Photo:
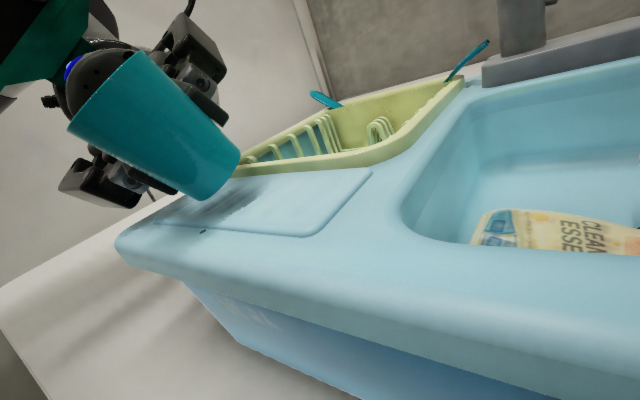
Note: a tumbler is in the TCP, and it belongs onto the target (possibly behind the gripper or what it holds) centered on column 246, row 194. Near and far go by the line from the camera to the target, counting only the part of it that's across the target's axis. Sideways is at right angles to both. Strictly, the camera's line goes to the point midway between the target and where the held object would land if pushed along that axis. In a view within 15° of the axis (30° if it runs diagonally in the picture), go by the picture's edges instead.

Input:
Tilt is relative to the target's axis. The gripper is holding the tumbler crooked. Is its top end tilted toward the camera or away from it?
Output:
toward

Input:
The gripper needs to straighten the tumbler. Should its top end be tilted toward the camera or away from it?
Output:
away

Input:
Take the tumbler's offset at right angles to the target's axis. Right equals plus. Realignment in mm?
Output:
7.8 mm

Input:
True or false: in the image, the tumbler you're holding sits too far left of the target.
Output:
True

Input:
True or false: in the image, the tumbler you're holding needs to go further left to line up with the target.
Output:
False

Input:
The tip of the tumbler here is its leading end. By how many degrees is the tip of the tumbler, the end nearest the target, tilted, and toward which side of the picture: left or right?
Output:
26° to the right

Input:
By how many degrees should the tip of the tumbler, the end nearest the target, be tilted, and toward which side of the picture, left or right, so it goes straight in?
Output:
26° to the left
